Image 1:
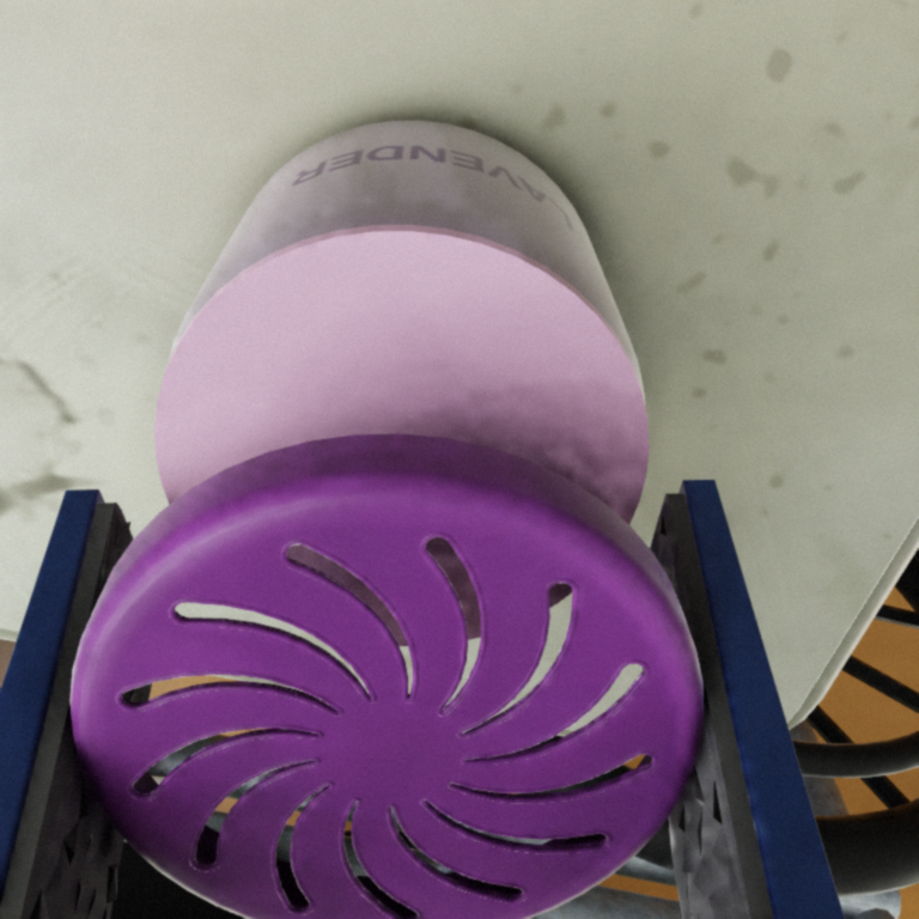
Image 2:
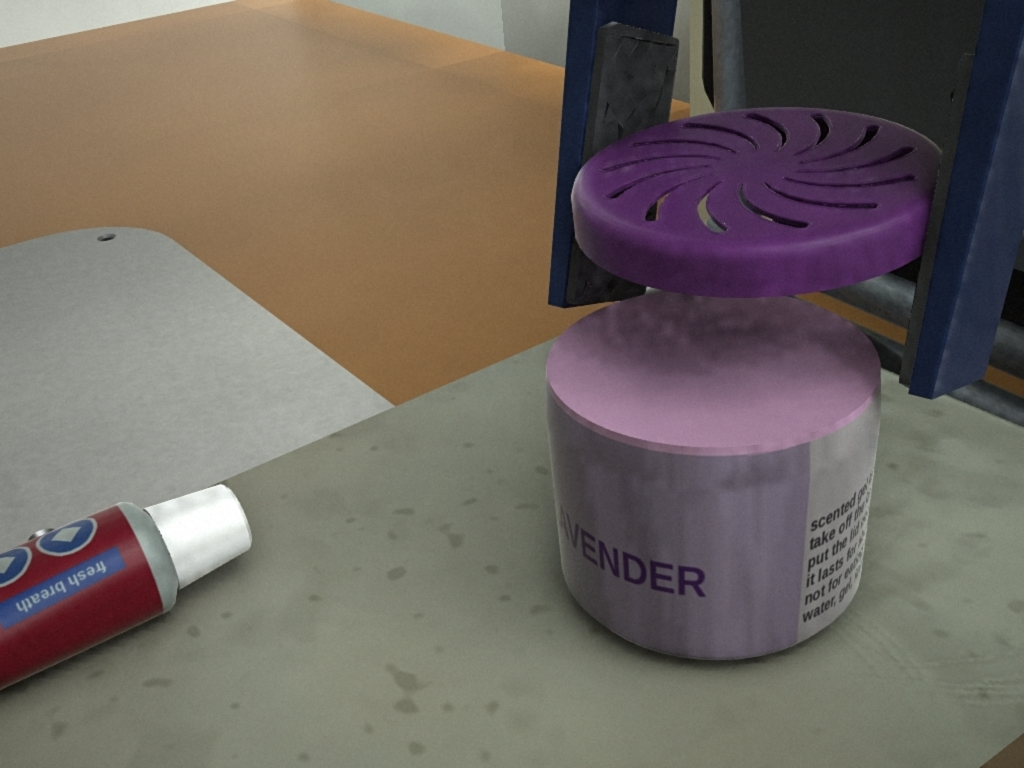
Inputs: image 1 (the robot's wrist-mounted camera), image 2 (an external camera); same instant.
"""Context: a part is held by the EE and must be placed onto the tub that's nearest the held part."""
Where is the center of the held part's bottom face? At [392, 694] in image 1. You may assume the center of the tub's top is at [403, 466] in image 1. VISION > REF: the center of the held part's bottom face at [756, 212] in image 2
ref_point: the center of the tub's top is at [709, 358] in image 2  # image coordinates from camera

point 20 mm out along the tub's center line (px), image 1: [395, 578]
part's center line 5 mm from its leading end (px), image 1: [391, 729]
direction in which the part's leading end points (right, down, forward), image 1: [-0.03, -0.50, 0.86]
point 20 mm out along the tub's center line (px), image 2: [710, 251]
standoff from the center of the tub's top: 22.0 mm
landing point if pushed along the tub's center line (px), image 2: [753, 326]
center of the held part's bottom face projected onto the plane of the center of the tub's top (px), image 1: [401, 561]

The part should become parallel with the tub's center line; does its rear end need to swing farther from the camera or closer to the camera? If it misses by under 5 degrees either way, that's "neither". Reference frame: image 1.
neither

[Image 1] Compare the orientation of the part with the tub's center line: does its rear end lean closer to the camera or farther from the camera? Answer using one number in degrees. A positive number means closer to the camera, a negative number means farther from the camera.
+3

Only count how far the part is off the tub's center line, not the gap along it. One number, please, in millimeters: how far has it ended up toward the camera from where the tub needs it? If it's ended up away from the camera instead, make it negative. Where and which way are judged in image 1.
-14.1 mm

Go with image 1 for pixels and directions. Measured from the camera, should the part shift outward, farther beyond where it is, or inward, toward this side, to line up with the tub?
Inward

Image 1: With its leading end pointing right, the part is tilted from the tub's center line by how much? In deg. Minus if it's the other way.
-1
